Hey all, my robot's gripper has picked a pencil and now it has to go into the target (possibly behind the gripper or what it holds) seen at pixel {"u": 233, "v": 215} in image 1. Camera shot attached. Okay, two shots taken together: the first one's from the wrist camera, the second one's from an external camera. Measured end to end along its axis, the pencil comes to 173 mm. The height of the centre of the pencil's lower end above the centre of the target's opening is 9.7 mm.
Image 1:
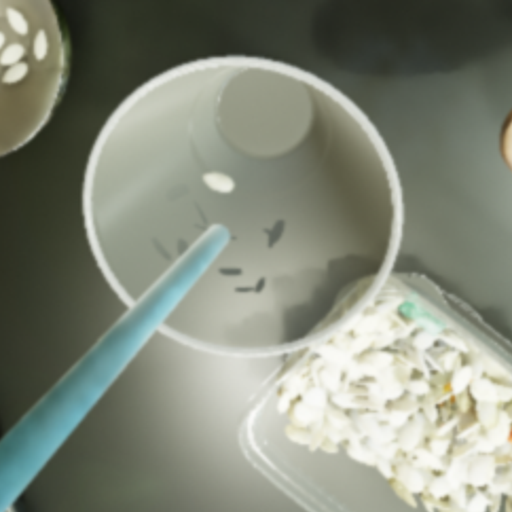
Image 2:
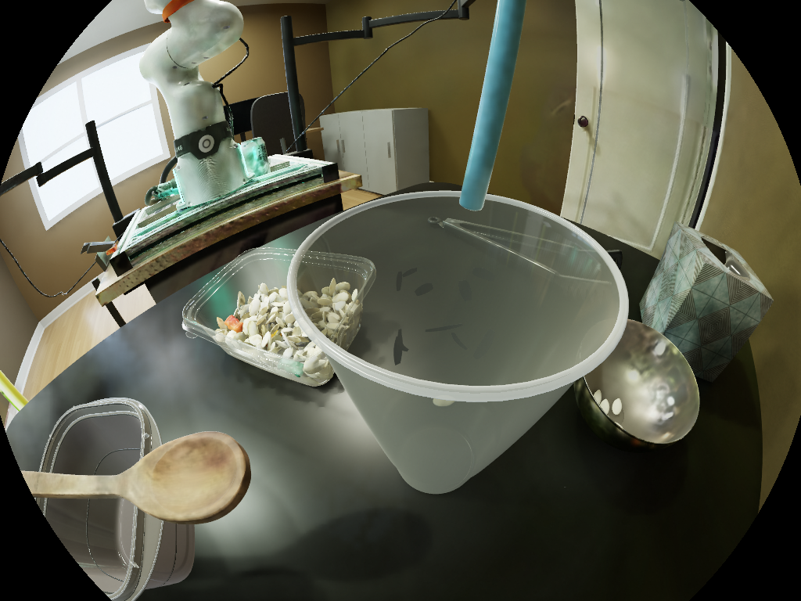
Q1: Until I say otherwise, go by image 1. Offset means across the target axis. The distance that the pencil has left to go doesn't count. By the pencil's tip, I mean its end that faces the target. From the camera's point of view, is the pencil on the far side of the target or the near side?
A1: The far side

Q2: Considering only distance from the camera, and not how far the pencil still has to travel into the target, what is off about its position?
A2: It is too far from the camera

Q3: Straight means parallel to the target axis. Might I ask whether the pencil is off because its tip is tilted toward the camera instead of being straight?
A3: No

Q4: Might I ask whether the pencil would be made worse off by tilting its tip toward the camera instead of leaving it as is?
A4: No

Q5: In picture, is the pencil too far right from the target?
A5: No

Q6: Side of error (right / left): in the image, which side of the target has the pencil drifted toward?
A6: Left

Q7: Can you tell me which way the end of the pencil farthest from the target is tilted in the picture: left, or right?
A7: Left

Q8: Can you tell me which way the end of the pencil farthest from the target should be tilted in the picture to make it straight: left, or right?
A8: Right
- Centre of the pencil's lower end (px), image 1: [219, 234]
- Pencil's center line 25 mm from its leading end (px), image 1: [192, 263]
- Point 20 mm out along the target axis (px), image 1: [226, 241]
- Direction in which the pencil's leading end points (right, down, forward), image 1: [0.36, -0.15, 0.92]
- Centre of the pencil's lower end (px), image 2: [470, 207]
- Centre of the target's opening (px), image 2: [462, 243]
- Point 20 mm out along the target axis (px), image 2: [466, 174]
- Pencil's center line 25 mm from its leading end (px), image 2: [490, 119]
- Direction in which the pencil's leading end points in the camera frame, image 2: [-0.12, 0.75, 0.65]
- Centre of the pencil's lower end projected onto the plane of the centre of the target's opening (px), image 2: [468, 237]
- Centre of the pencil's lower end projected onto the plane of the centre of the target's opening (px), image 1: [223, 222]
